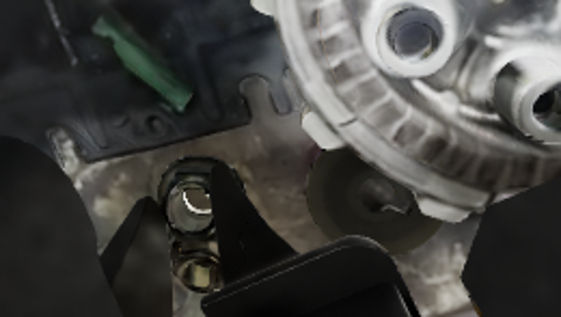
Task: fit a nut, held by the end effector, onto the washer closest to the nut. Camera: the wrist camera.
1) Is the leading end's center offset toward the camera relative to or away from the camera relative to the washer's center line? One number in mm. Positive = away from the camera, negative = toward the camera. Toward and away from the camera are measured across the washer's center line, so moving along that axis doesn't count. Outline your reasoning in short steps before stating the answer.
Leading end at (199, 199), washer at (201, 198)
Gap along the axis ≈ 6.3 mm
Pushed straight on, it lands at (202, 188)
Its miss has a component of 9.6 px toward the camera
Scale that way ≈ 2.8 px/mm
Offset = 9.6 / 2.8 = 3.4 mm
Final answer: -3.4
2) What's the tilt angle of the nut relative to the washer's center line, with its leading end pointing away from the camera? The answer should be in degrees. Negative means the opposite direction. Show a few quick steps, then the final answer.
Leading end at (199, 199)
10 mm back along its center line: (193, 210)
If it were straight, that would be at (194, 219)
The difference has a component of 7.7 px toward the camera
At about 3.07 px/mm, that's 7.7 / 3.07 = 2.5 mm
Its rear end leans asin(2.5 / 10) = 14° that way, so its leading end points away from the camera
Final answer: +14
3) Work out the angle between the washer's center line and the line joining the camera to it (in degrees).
33
